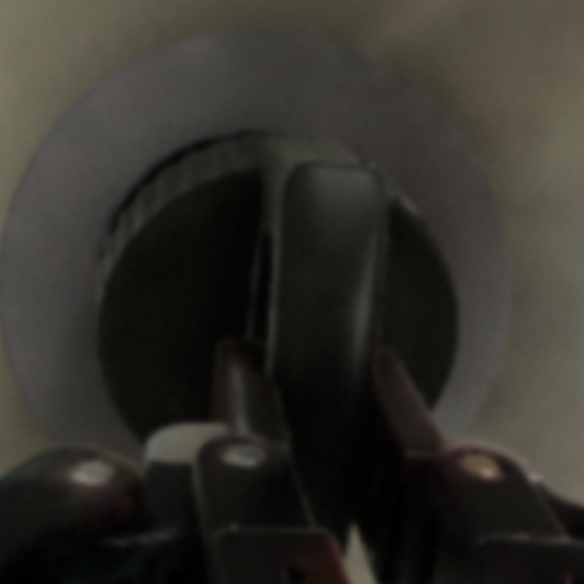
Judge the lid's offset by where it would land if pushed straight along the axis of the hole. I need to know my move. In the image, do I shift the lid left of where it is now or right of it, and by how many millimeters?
Left of it, 3 mm

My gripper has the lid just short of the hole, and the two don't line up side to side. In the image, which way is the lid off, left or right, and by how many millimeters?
Right, 3 mm

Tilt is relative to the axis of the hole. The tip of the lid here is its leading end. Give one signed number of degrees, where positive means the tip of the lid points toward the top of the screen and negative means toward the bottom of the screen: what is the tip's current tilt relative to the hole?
15

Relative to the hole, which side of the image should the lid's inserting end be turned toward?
Right

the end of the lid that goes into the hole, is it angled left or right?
left

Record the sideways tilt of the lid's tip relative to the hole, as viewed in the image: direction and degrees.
Left, 5°
